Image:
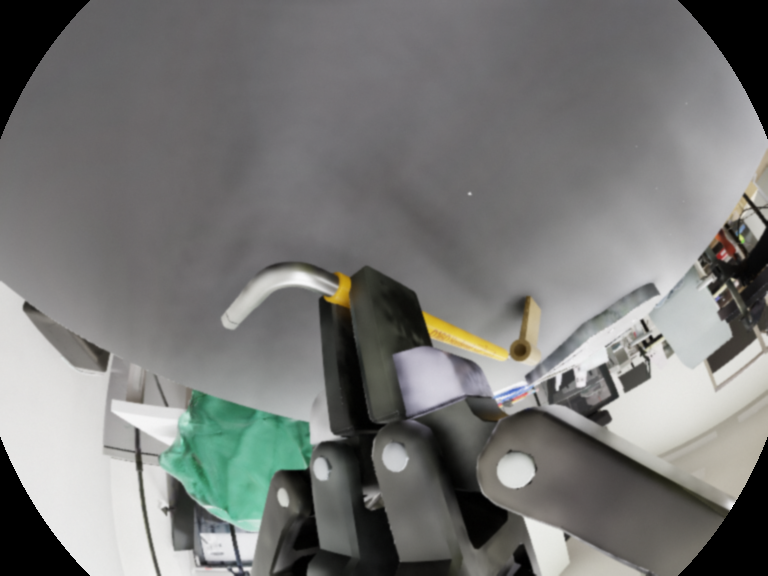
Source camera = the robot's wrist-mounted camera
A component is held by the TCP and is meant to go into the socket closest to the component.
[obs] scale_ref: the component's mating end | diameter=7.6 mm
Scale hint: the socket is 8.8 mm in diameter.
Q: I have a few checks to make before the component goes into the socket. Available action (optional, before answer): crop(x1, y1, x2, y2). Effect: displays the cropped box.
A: crop(460, 310, 560, 410)
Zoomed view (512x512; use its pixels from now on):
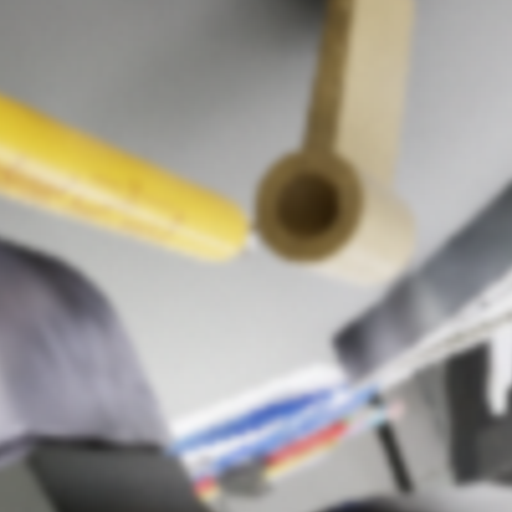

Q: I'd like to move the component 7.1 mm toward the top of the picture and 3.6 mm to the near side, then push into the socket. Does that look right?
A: Yes. It's already straight, so go ahead.

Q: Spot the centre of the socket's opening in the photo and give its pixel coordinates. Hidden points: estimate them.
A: (307, 205)

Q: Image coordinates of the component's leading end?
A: (245, 240)

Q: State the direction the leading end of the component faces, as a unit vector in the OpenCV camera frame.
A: [0.65, 0.31, 0.69]

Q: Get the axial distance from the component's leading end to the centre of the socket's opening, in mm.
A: 8.3

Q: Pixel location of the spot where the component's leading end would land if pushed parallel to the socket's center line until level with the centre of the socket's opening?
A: (263, 246)
